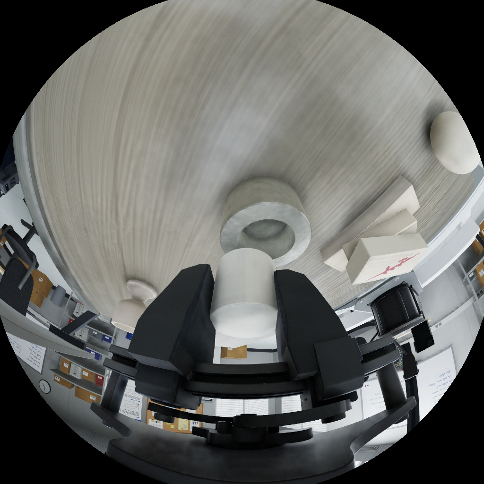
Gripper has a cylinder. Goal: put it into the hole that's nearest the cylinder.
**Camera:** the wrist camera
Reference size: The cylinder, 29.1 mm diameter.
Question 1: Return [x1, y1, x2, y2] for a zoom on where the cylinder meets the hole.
[150, 190, 310, 350]
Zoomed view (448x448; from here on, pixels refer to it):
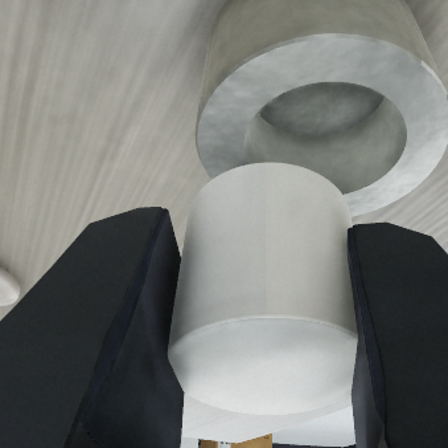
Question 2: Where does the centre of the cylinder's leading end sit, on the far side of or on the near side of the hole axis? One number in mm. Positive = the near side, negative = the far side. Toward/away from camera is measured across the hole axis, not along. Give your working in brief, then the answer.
Leading end at [269, 226], hole at [326, 146]
Gap along the axis ≈ 12.4 mm
Pushed straight in, it lands at [268, 173]
Its miss has a component of 23.1 px to the far side
Scale that way ≈ 3.55 px/mm
Offset = 23.1 / 3.55 = 6.5 mm
Final answer: -6.5
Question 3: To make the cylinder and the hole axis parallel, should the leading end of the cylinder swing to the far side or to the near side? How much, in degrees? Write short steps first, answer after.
If it were straight, the cylinder would be seen about 55° from end-on
It's seen about 45° from end-on
Its tail end leans 55 - 45 = 10° to the near side, so its leading end points to the far side
Final answer: near side, 10°
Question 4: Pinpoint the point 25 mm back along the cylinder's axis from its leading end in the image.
[270, 347]
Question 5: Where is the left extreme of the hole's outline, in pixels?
[244, 151]
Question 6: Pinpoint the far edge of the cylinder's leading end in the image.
[275, 277]
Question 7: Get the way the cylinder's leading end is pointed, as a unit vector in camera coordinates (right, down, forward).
[0.01, -0.58, 0.81]
